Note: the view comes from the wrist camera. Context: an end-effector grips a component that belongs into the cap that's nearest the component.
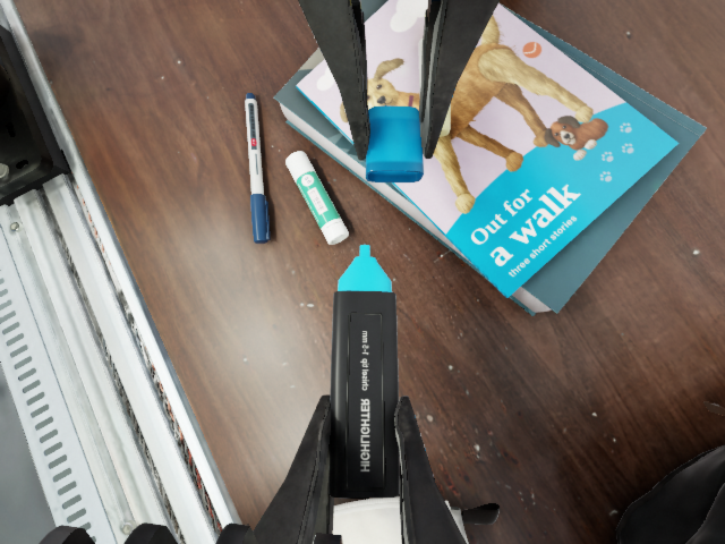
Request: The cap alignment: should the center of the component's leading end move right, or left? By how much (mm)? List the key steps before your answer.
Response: Leading end at (364, 244), cap at (394, 176)
Gap along the axis ≈ 31.4 mm
Pushed straight in, it lands at (364, 180)
Its miss has a component of 30.1 px left
Scale that way ≈ 2.11 px/mm
Offset = 30.1 / 2.11 = 14.3 mm
=> right, 14.3 mm
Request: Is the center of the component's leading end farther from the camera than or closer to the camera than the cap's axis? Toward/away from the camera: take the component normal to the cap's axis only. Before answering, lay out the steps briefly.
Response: Leading end at (364, 244), cap at (394, 176)
Gap along the axis ≈ 31.4 mm
Pushed straight in, it lands at (364, 180)
Its miss has a component of 2.5 px farther from the camera
Scale that way ≈ 0.88 px/mm
Offset = 2.5 / 0.88 = 2.8 mm
=> farther
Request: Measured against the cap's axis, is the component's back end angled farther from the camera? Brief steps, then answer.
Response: If it were straight, the component would be seen about 77° from end-on
It's seen about 62° from end-on
Its back end leans 77 - 62 = 15° closer to the camera, so its leading end points farther from the camera
=> no
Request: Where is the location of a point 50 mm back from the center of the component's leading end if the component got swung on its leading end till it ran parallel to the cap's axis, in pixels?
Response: (365, 354)
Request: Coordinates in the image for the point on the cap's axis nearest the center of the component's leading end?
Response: (395, 242)
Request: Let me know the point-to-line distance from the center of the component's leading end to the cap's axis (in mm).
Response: 14.5 mm
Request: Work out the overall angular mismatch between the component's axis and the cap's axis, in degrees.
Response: 16°
